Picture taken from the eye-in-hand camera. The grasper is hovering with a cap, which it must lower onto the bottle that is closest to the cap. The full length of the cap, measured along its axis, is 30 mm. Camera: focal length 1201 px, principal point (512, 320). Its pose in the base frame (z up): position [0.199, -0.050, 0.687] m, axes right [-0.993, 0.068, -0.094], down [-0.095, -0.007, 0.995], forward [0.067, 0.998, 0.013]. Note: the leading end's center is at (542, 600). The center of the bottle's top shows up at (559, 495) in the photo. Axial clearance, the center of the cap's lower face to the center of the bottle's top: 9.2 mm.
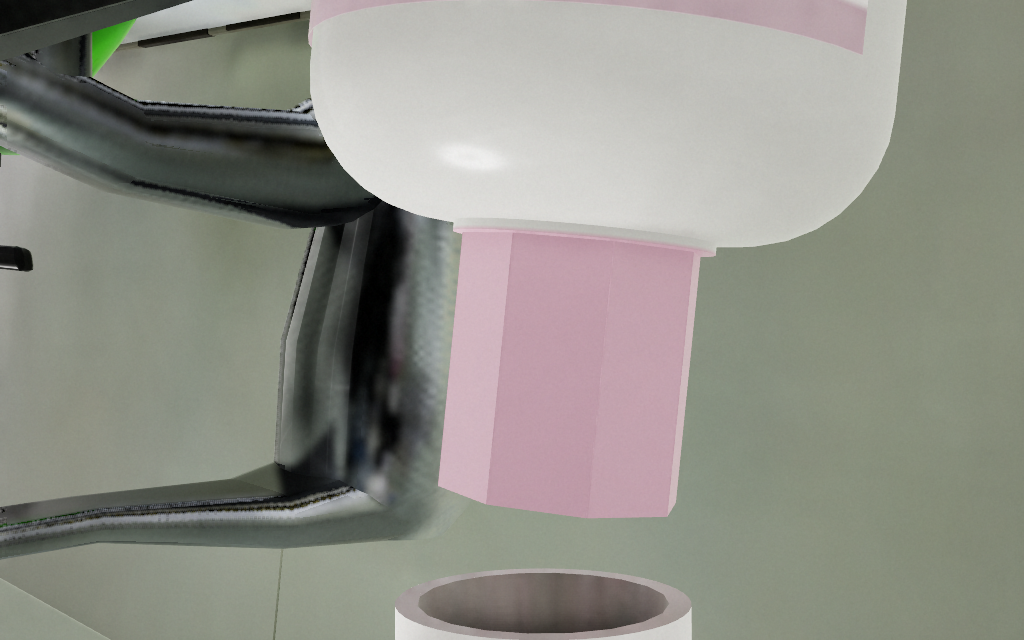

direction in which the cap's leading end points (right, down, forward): [0.00, -1.00, -0.01]
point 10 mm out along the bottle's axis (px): (547, 625)
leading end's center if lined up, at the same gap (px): (548, 614)
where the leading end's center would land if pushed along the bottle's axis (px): (553, 486)
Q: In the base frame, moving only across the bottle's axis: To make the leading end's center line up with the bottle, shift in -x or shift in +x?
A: -x
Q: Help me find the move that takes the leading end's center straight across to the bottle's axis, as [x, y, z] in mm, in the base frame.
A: [-0.6, -4.3, 0.0]
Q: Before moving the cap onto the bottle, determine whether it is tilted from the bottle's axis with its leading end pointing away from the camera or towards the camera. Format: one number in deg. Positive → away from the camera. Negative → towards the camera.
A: 0
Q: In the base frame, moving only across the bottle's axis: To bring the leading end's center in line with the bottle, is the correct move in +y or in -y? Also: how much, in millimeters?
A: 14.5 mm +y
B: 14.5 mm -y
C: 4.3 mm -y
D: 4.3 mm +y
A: C
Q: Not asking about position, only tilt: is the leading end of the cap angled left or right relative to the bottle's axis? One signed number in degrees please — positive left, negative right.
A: 6
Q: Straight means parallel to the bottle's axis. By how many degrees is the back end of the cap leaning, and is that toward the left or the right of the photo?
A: 6°, toward the right.
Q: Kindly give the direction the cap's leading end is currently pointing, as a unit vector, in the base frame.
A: [0.10, 0.00, -1.00]
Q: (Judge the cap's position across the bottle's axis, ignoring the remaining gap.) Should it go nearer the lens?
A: Yes
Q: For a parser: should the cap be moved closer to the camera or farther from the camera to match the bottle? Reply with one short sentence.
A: It should be moved closer to the camera.
